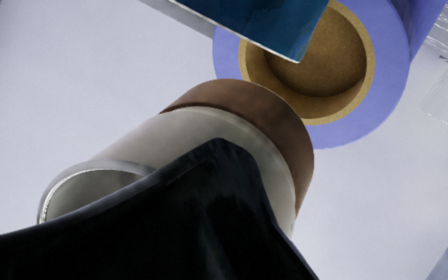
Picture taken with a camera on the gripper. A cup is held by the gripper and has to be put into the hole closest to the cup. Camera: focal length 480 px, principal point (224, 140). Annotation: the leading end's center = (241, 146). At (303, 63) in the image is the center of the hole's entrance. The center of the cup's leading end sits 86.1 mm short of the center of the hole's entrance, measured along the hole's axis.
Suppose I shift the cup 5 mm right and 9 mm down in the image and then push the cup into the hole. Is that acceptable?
Not yet. That move goes the wrong way. Shift the cup 5 mm right and 9 mm up in the image. Then push it straight in.
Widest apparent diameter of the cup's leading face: 144 px
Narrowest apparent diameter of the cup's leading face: 118 px
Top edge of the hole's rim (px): (308, 1)
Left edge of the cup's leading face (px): (177, 133)
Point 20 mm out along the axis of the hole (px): (294, 75)
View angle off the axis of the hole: 24°
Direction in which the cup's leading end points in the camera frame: [0.38, -0.44, 0.81]
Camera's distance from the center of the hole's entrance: 28.3 cm
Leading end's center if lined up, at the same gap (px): (253, 131)
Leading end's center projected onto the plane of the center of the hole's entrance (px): (292, 76)
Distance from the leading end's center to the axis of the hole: 10 mm
